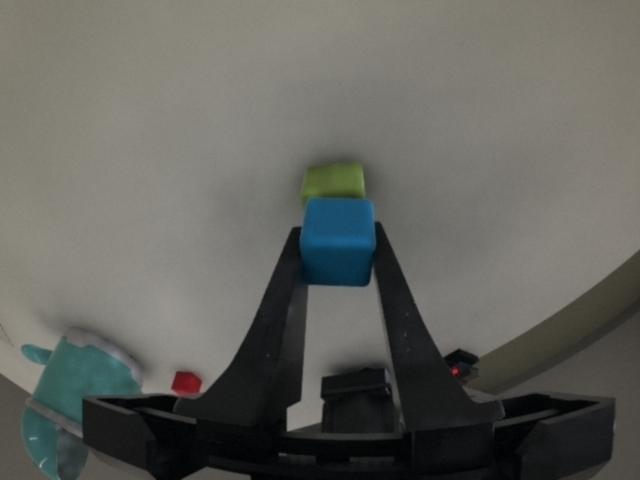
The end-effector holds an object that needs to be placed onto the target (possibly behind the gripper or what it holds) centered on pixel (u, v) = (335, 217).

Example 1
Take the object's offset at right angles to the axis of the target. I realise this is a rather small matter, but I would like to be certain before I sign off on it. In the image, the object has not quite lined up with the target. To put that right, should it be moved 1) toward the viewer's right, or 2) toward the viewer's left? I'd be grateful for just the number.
2

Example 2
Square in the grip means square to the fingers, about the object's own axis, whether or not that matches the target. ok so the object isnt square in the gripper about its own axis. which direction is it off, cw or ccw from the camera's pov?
cw

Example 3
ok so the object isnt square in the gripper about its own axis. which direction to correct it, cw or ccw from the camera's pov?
ccw

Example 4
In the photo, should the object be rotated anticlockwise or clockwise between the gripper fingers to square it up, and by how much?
It should be rotated 7° anticlockwise between the fingers.

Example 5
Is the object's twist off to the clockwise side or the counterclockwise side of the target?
clockwise

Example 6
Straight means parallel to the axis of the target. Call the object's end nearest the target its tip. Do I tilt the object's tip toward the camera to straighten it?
No.

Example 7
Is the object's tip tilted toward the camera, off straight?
Yes.

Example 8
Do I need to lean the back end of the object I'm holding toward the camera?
Yes.
